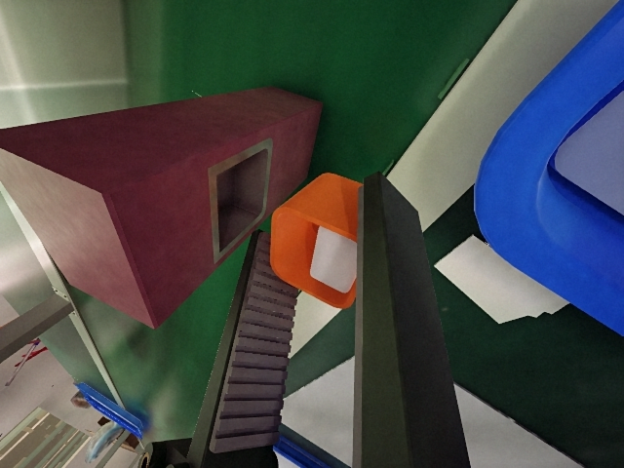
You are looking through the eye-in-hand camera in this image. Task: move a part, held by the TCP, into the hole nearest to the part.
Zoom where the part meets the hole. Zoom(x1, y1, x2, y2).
zoom(190, 70, 400, 280)
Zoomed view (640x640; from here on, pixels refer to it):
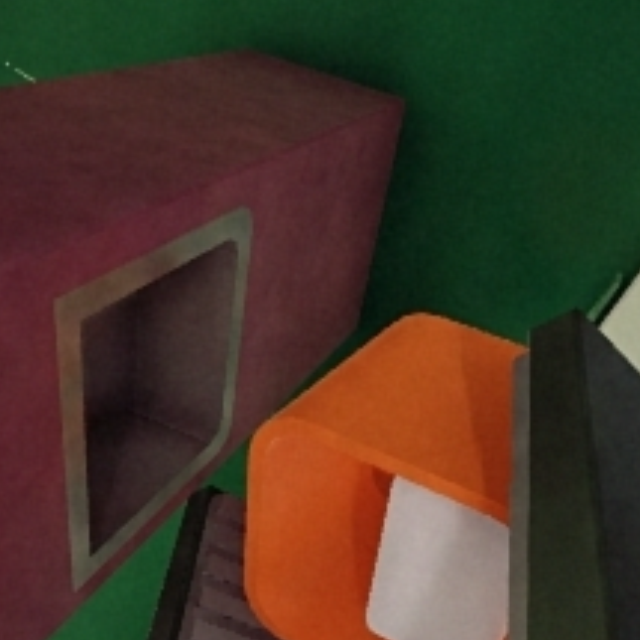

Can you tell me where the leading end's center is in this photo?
(320,454)

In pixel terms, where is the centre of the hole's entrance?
(167,391)

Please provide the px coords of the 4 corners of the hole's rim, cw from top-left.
(79,321), (240,232), (220,434), (90,557)

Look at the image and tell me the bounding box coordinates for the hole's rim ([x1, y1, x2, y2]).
[79, 232, 240, 557]

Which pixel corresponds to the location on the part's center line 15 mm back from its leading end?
(426,501)

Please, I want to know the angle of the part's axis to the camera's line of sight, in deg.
69

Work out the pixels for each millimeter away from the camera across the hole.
3.5

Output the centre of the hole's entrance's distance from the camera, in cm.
10.2 cm

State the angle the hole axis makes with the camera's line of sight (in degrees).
64

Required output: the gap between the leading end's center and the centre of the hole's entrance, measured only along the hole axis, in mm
22.4

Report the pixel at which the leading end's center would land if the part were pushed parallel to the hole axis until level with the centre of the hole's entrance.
(166,391)

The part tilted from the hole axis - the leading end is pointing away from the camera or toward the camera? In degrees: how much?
8° away

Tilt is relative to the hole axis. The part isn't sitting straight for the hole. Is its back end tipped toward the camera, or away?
Toward

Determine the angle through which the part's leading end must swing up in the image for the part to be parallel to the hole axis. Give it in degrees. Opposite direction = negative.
-2
